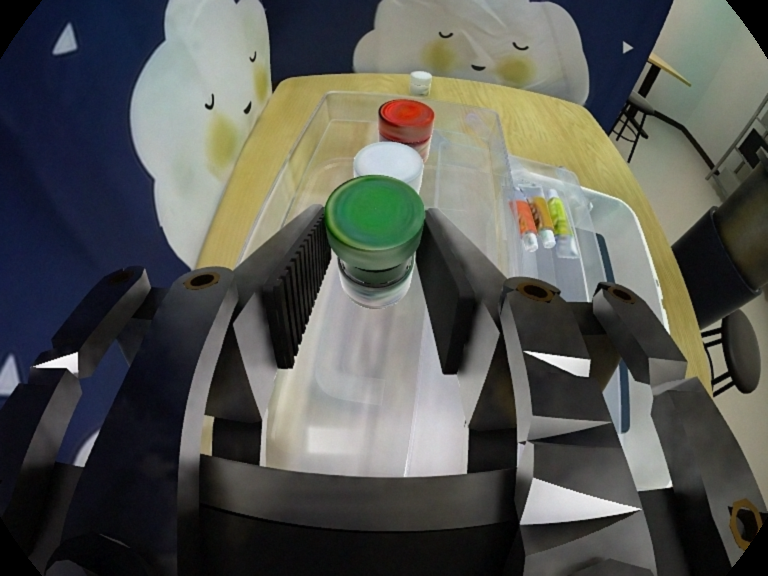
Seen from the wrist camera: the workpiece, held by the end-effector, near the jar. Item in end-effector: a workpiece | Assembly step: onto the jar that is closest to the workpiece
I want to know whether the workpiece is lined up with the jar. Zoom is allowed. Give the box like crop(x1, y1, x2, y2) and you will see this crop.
crop(290, 170, 440, 320)
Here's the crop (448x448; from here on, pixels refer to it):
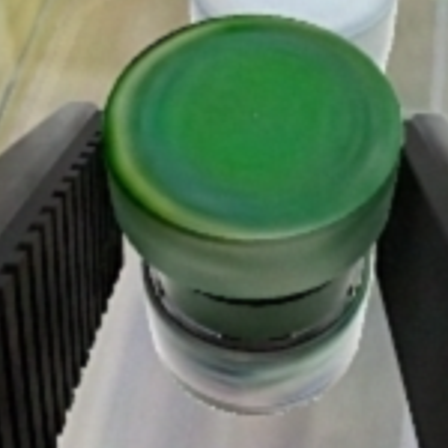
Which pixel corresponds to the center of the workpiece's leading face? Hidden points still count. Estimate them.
[252, 178]
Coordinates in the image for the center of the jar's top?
[256, 213]
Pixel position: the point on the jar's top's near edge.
[256, 307]
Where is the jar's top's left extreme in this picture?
[148, 214]
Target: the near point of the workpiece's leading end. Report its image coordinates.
[252, 301]
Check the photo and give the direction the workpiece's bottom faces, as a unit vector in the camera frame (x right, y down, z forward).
[-0.03, 0.44, 0.90]
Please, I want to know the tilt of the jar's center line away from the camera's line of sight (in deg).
35
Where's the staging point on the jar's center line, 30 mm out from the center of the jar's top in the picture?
[256, 49]
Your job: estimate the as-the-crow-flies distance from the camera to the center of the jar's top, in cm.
12.1 cm
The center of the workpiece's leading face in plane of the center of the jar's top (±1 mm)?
no
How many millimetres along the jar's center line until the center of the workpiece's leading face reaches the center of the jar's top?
11.1 mm
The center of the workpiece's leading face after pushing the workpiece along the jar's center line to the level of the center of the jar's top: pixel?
[252, 230]
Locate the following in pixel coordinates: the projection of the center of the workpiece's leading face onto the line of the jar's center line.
[256, 160]
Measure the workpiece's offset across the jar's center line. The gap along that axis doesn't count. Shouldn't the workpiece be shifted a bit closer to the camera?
No
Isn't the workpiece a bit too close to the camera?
Yes
